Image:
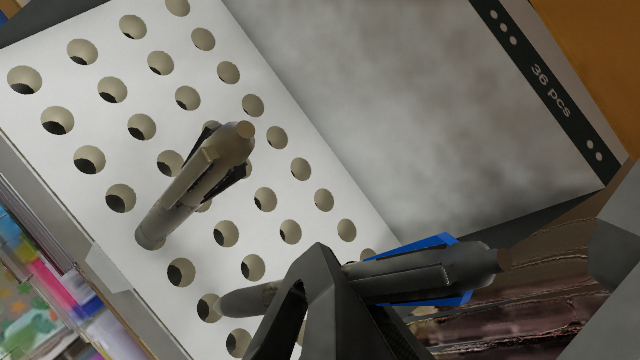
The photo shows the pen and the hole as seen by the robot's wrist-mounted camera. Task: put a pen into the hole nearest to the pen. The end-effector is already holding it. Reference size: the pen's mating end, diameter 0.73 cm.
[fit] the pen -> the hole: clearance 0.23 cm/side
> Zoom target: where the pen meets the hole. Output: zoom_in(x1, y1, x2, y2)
zoom_in(170, 250, 270, 350)
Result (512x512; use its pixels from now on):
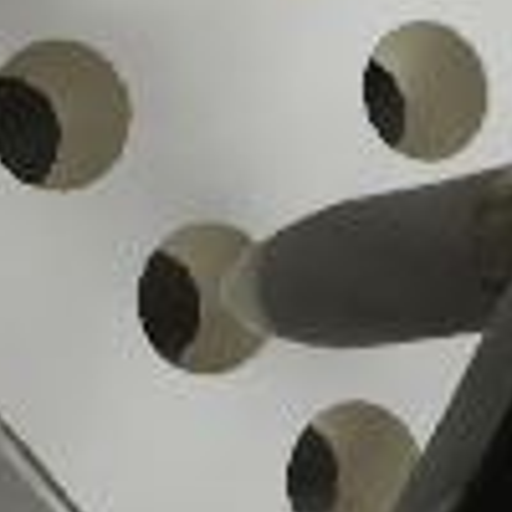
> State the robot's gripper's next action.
Move the pen 2.0 mm to the near side. Then guide it straight in.
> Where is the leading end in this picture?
x=234, y=294
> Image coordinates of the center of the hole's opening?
x=209, y=298
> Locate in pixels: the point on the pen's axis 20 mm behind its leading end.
x=344, y=275
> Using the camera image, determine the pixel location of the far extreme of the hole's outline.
x=279, y=284
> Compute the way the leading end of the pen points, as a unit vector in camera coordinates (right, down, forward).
[-0.56, 0.25, 0.79]
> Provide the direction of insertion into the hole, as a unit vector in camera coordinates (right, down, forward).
[-0.53, 0.26, 0.80]
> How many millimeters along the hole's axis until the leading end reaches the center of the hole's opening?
0.2 mm
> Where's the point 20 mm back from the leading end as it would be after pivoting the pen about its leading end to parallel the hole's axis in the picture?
x=338, y=273
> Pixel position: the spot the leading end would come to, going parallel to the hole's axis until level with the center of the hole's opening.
x=233, y=294
